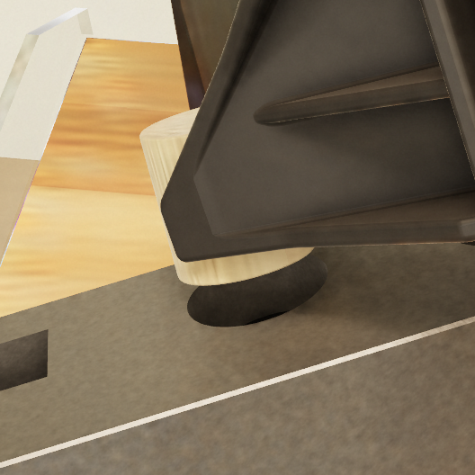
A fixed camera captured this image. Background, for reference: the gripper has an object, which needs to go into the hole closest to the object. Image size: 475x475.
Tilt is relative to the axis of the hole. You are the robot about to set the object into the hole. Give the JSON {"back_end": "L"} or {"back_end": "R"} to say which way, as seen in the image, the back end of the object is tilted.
{"back_end": "R"}
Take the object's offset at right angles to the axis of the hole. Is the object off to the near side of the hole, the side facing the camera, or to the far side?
far
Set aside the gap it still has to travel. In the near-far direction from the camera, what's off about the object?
It's too far from the camera.
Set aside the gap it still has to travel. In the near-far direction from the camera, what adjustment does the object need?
Move it nearer the camera.
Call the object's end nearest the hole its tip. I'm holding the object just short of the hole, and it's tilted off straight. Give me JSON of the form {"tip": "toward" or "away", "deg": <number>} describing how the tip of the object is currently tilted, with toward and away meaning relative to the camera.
{"tip": "toward", "deg": 10}
